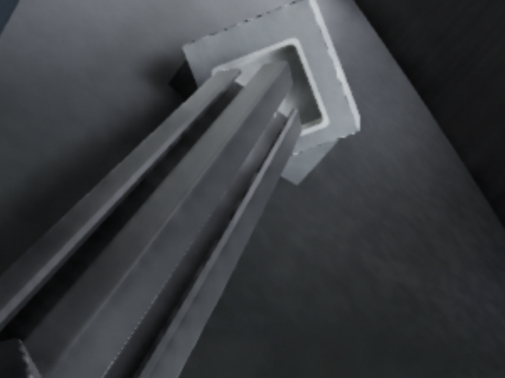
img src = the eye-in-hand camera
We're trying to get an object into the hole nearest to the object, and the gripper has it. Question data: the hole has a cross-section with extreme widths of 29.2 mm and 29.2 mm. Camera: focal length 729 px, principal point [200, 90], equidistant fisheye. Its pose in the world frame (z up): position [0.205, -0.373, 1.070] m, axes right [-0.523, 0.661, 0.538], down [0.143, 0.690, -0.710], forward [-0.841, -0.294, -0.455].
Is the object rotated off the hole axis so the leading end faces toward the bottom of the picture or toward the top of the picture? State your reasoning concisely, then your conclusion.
Leading end at [258, 102]
50 mm back along its center line: [217, 158]
If it were straight, that would be at [230, 132]
The difference has a component of 27.4 px toward the bottom of the picture
At about 3.75 px/mm, that's 27.4 / 3.75 = 7.3 mm
Its back end leans asin(7.3 / 50) = 8° that way, so its leading end points toward the top of the picture
So: Up
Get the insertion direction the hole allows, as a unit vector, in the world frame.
[-0.95, -0.23, -0.22]
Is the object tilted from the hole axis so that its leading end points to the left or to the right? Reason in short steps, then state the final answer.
Leading end at [258, 102]
50 mm back along its center line: [217, 158]
If it were straight, that would be at [230, 132]
The difference has a component of 13.7 px to the left
At about 3.79 px/mm, that's 13.7 / 3.79 = 3.6 mm
Its back end leans asin(3.6 / 50) = 4° that way, so its leading end points to the right
So: Right
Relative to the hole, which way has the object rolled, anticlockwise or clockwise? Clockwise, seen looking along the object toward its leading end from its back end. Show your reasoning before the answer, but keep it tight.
Across its leading end, its midline runs from [250, 65] to [266, 138]
Matched to the hole, that would run from [243, 67] to [273, 137]
So it's rolled about 11° clockwise
So: Clockwise
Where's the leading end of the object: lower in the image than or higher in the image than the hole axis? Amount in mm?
Higher, 0.2 mm
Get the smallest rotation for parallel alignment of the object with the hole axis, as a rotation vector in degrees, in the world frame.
[3, -9, -2]
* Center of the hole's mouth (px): [269, 97]
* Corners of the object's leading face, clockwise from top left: [214, 71], [288, 60], [303, 133], [230, 143]
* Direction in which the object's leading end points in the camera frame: [0.29, -0.28, 0.92]
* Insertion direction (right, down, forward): [0.22, -0.14, 0.97]
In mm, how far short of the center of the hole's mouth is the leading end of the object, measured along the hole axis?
Unclear when looking along the axis: probably 8 to 34 mm. A look from the side would settle it.
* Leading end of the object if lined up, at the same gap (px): [264, 103]
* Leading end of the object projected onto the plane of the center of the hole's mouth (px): [264, 96]
